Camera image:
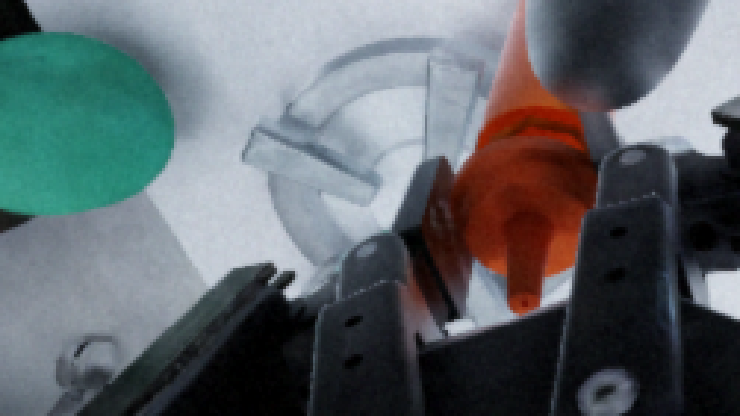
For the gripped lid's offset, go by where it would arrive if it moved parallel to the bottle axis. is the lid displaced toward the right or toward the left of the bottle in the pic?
toward the left
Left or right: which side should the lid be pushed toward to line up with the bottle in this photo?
right
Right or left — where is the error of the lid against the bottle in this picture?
Left
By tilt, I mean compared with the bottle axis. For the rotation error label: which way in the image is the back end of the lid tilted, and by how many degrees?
Right, 5°
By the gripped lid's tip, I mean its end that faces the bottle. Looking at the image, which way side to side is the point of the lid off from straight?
Left
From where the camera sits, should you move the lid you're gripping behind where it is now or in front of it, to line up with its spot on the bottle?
Behind
